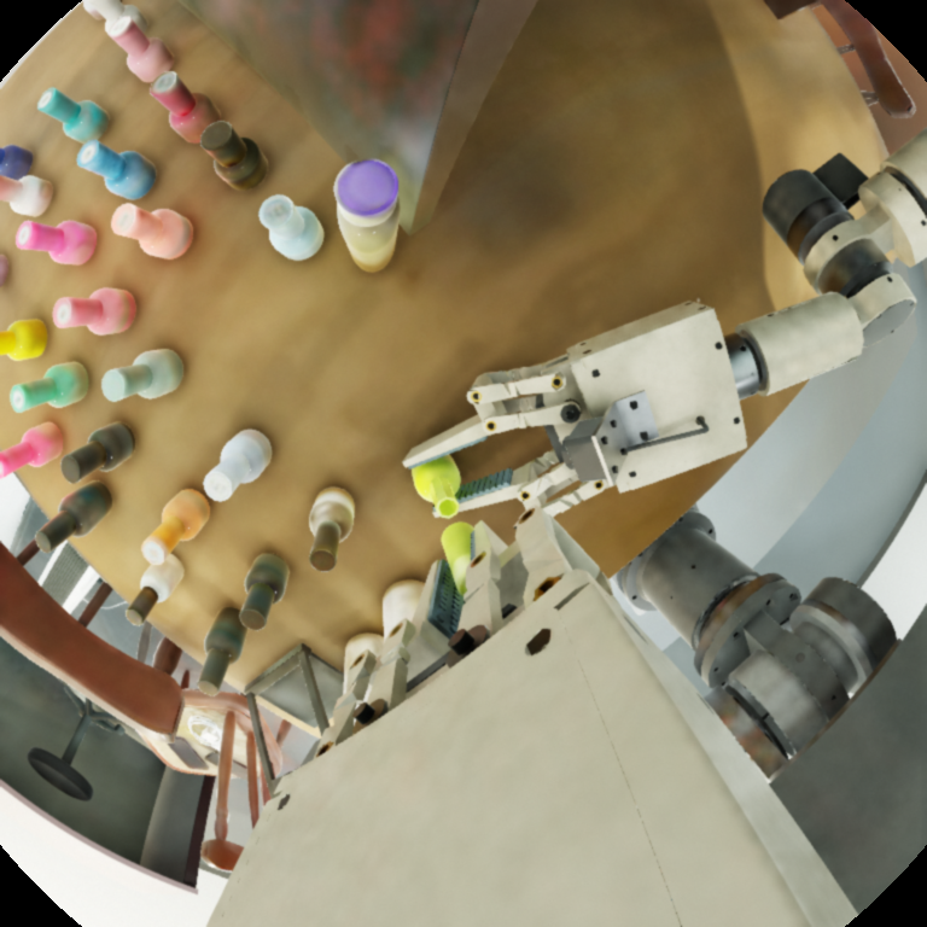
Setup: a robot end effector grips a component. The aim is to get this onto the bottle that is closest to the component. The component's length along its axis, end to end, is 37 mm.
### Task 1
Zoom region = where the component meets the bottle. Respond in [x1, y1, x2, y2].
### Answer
[380, 460, 510, 590]
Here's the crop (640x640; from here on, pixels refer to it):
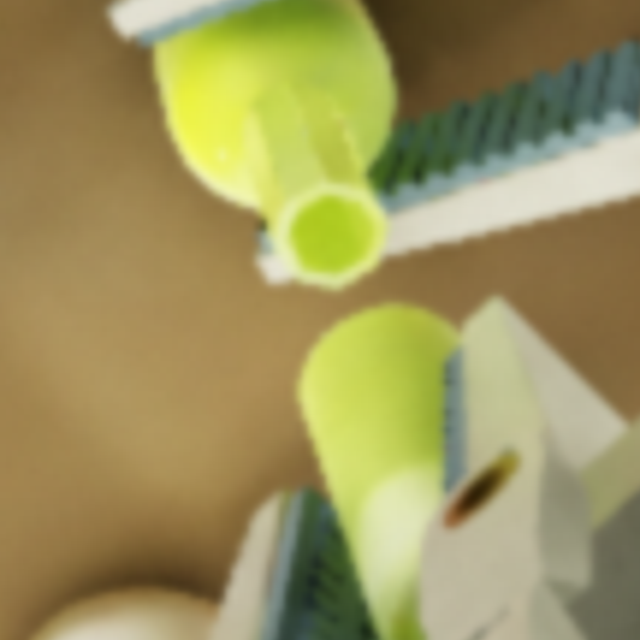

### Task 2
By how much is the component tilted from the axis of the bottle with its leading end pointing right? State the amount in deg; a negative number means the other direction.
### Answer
-1

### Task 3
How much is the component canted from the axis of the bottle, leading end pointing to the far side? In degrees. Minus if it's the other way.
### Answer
-3

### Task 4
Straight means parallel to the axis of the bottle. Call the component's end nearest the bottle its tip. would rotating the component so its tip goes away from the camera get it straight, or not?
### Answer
yes
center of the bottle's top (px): [331, 236]
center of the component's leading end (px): [385, 378]
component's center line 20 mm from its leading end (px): [435, 496]
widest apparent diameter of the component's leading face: 175 px
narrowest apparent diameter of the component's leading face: 144 px
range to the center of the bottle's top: 22.3 cm
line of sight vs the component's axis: 34 deg
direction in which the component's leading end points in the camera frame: [-0.23, -0.36, 0.90]
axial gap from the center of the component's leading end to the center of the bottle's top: 33 mm
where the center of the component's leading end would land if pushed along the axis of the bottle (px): [331, 233]
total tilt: 4 deg
